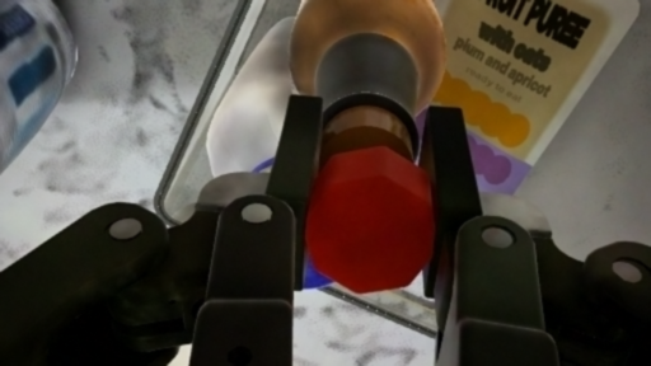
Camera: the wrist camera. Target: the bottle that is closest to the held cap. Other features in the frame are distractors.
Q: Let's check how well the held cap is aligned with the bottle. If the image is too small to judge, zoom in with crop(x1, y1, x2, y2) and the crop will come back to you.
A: crop(240, 90, 490, 340)
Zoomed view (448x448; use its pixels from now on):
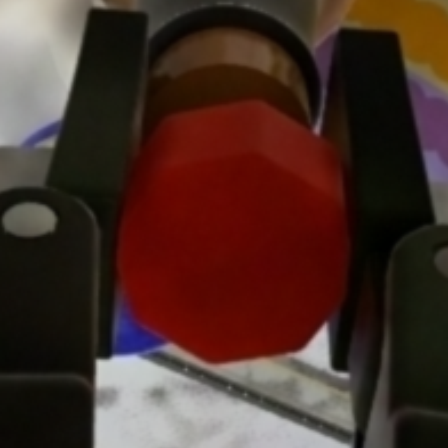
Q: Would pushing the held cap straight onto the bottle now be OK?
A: Not yet. Swing the held cap's rear end 4° further from the camera, pivoting on its leading end. Move the held cap 0.8 mm to the left and 0.6 mm nearer to the camera. Then slide it straight on.
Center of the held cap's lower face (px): (235, 205)
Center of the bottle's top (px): (225, 143)
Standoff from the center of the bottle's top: 13.3 mm
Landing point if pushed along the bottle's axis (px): (232, 147)
